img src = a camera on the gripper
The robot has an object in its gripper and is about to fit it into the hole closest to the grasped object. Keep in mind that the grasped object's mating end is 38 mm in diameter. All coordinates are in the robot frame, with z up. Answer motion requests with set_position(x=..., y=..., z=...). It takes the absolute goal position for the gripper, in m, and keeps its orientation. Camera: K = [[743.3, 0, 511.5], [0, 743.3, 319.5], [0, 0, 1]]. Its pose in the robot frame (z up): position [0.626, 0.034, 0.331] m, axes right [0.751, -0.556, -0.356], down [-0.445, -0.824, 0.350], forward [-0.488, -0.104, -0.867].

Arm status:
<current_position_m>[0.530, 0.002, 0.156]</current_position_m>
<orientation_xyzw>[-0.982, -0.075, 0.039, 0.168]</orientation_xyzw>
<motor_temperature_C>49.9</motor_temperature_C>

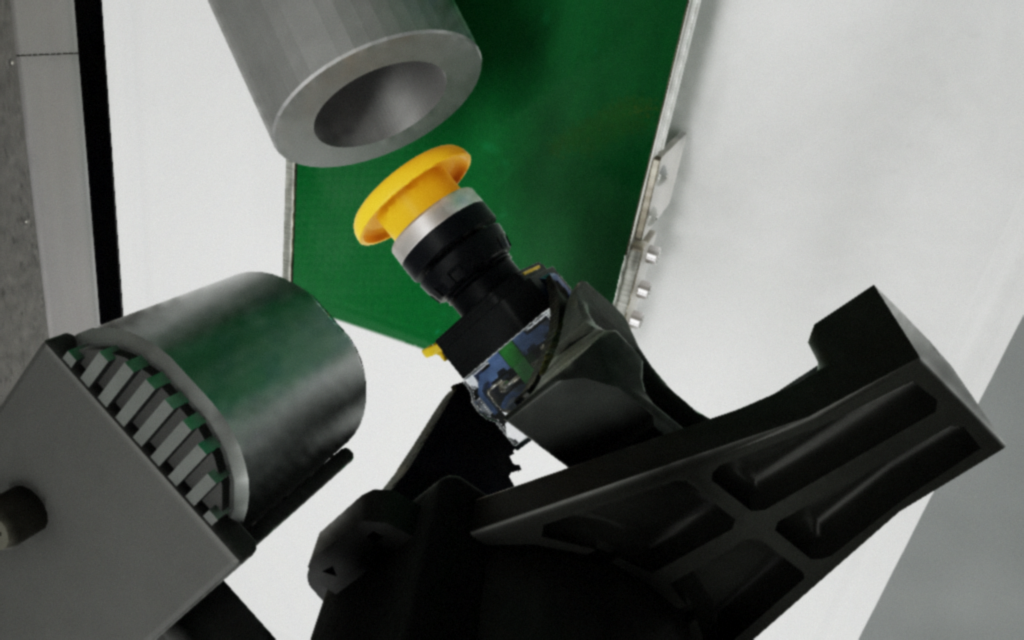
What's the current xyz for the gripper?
[0.530, 0.002, 0.156]

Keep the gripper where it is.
set_position(x=0.530, y=0.002, z=0.156)

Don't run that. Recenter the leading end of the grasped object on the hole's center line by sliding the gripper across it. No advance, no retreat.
set_position(x=0.535, y=0.002, z=0.157)
